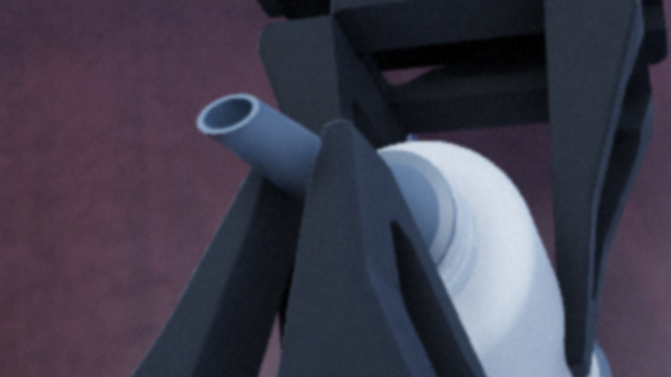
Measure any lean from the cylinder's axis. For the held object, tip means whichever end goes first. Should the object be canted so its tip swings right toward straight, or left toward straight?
Left
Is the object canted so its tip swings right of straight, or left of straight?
Right
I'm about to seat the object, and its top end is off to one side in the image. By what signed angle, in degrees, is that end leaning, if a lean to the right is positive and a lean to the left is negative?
-8°
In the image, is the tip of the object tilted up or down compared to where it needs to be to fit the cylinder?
up
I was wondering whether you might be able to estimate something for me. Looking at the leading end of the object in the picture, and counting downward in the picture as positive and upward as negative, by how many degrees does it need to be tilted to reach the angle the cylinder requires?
+5°
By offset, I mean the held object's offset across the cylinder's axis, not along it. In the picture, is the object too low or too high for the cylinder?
It's too low in the picture.
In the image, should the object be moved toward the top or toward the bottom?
Top
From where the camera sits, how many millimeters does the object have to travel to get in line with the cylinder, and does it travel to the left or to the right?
1.8 mm, to the left
